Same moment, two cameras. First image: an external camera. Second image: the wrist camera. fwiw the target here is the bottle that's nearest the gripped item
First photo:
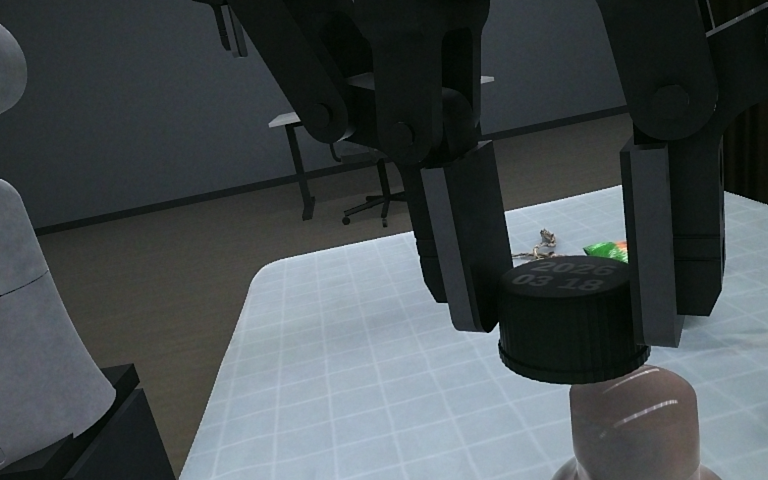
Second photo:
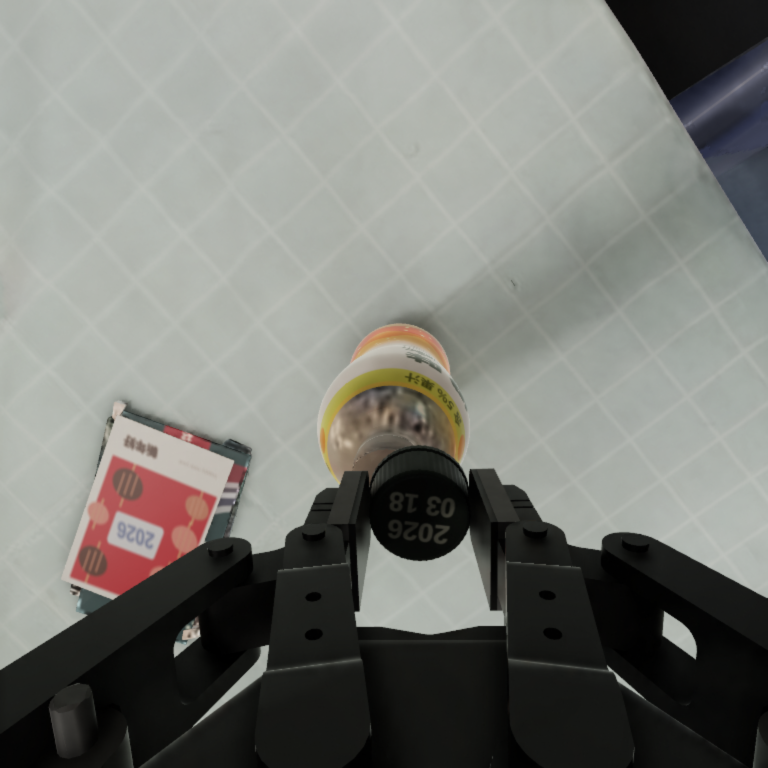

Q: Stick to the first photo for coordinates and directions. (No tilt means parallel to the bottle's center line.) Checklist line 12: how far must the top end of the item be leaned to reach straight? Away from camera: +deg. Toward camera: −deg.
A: -4°
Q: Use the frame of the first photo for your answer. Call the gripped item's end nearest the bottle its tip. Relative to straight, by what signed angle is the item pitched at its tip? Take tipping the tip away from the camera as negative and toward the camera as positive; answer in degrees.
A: +4°
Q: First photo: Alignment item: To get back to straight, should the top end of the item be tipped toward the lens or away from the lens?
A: The top end should be tipped 4° toward the lens.
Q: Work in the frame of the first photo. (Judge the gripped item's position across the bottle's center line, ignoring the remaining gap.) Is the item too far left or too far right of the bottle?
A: left
